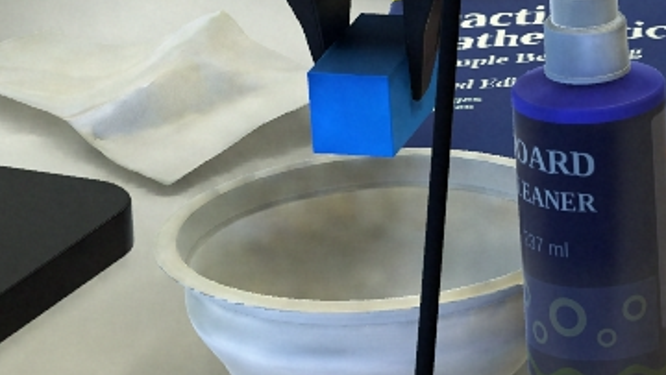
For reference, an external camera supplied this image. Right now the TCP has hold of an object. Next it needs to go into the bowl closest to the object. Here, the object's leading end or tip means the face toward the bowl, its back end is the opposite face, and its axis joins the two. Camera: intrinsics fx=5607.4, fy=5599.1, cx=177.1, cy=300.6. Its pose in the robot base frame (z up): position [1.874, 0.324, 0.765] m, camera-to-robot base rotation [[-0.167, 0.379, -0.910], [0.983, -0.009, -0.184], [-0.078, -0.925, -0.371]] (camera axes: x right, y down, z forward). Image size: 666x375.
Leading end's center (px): (379, 124)
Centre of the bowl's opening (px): (375, 227)
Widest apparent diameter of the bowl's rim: 398 px
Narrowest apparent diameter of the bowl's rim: 143 px
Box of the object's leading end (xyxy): [312, 92, 445, 158]
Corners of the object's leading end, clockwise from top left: (366, 92), (445, 95), (394, 158), (312, 153)
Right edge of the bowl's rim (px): (575, 213)
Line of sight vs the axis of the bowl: 69°
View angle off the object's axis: 69°
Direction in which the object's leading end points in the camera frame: [0.08, 0.92, 0.38]
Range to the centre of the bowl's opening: 195.1 cm
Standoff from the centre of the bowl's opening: 31.1 mm
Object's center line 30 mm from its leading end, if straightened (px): (374, 43)
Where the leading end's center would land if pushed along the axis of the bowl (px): (385, 207)
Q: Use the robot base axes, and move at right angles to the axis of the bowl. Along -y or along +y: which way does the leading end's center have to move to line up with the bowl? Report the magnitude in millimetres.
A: -y, 1.2 mm
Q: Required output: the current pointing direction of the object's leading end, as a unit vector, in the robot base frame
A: [-0.01, 0.00, -1.00]
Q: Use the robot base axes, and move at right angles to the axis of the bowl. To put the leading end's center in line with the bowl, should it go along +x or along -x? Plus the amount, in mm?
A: +x, 18.8 mm
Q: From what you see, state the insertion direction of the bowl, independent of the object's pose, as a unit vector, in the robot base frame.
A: [0.00, 0.00, -1.00]
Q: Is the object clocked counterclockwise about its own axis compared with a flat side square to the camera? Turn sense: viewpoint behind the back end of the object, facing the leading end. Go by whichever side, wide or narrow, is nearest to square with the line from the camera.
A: No
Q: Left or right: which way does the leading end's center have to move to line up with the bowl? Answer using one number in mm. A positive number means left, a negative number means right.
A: 4.1
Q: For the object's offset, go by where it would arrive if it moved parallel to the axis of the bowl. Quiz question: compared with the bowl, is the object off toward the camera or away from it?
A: Away from it
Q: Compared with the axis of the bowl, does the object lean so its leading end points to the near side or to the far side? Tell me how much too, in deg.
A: Far side, 1°
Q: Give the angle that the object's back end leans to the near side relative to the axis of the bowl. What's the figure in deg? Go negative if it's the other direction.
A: 1
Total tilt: 1°
